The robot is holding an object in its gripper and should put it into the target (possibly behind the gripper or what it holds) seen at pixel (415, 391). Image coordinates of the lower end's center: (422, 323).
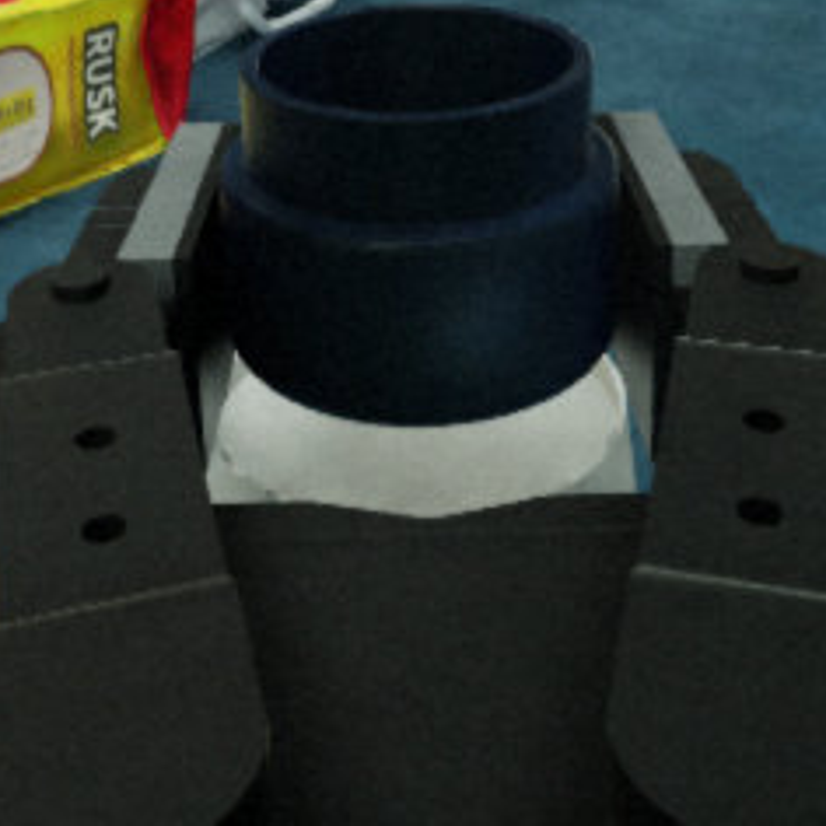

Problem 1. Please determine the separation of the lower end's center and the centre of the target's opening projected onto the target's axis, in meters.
0.0215 m
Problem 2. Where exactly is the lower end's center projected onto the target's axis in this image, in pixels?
(410, 237)
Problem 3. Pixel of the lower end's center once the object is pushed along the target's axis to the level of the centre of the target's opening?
(427, 494)
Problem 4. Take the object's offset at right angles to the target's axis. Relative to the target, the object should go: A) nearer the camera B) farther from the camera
B
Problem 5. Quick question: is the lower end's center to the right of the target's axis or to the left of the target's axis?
right
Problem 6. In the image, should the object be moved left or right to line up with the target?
Left
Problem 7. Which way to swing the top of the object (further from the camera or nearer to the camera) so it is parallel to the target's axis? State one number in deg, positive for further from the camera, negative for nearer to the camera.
1
